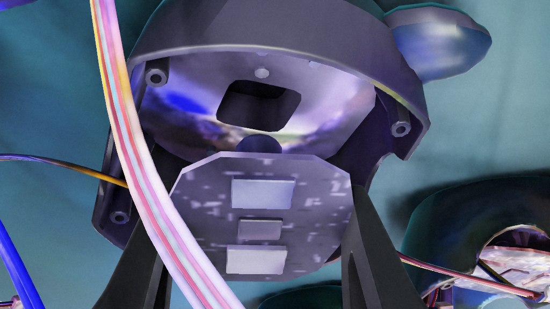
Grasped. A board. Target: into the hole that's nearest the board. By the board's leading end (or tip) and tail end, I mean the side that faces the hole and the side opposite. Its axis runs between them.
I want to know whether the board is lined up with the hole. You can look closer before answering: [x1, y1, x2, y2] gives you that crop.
[140, 10, 410, 280]
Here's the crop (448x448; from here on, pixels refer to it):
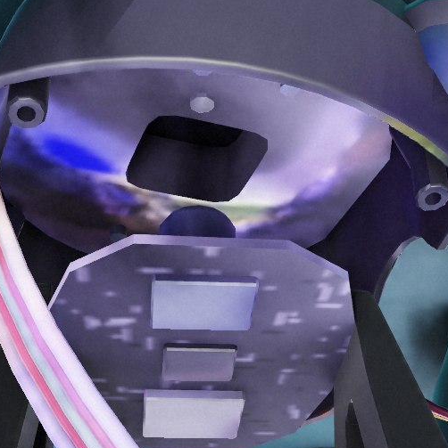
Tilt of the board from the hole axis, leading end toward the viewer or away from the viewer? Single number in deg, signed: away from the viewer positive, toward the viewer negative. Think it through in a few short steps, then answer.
If it were straight, the board would be seen about 56° from end-on
It's seen about 56° from end-on
Its tail end leans 56 - 56 = 0°
Answer: 0
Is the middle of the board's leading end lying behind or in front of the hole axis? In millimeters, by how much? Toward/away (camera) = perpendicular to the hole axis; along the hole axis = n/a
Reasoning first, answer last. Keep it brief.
Leading end at (197, 223), hole at (195, 161)
Gap along the axis ≈ 16.0 mm
Pushed straight in, it lands at (196, 143)
Its miss has a component of 18.1 px toward the viewer
Scale that way ≈ 3.69 px/mm
Offset = 18.1 / 3.69 = 4.9 mm
Answer: In front, 4.9 mm
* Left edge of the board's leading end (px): (158, 223)
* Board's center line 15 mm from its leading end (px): (197, 307)
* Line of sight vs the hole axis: 52°
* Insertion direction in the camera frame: [-0.02, -0.84, 0.55]
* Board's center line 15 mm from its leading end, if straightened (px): (197, 307)
